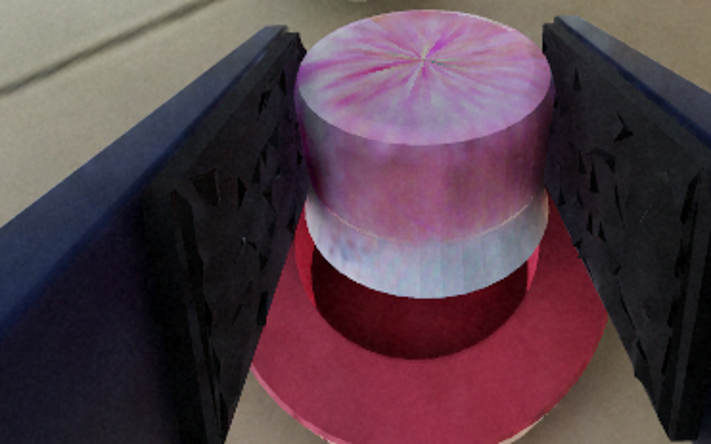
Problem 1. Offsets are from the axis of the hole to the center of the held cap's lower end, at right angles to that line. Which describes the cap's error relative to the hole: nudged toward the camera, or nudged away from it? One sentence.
It's nudged away from the camera.
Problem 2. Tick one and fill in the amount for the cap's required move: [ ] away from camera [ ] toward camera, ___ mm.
Toward camera, 1.8 mm
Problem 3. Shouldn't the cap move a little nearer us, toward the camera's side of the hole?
Yes
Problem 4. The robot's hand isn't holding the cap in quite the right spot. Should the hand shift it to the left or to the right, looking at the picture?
It should shift it to the left.
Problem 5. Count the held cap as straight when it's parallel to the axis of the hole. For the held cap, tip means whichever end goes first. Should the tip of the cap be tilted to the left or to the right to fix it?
The tip should be tilted to the right.
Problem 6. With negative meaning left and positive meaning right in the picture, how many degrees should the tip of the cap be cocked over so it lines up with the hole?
1.7°
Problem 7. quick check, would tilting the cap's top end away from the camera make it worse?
yes
